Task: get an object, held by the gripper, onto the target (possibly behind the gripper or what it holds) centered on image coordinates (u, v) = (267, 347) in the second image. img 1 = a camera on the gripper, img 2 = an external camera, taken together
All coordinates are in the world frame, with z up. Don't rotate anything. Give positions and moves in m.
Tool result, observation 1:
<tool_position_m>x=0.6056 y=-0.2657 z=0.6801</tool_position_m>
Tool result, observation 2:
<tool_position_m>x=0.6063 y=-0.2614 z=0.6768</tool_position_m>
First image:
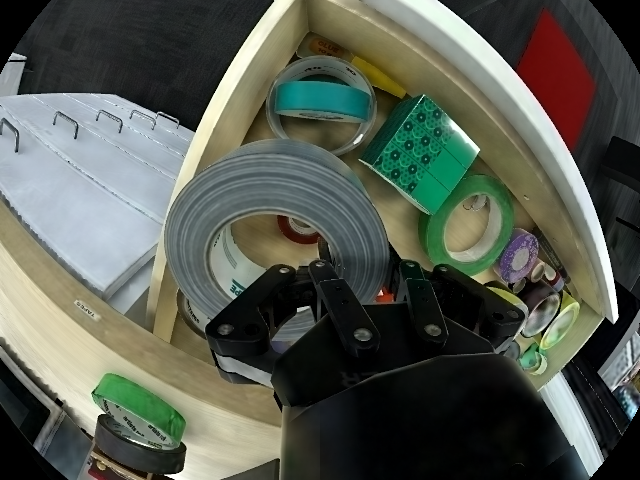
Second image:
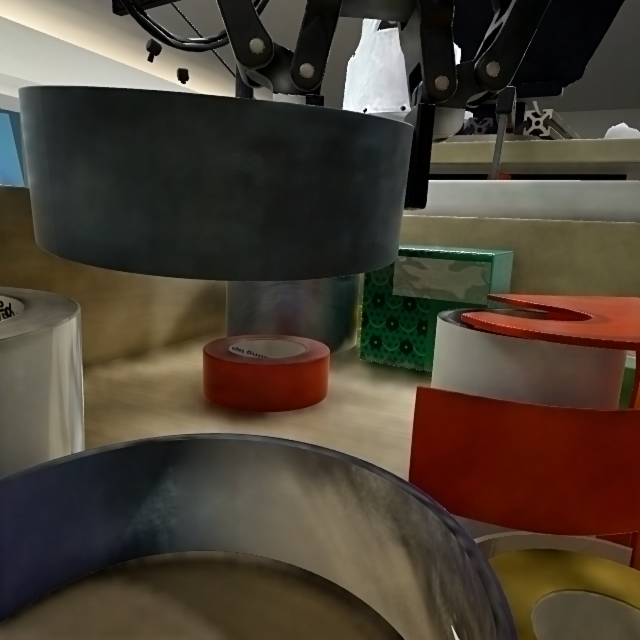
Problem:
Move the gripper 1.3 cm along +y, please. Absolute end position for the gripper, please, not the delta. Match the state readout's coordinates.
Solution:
x=0.6063 y=-0.2484 z=0.6768
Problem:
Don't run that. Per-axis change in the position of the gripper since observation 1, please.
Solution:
x=0.0007 y=0.0043 z=-0.0033
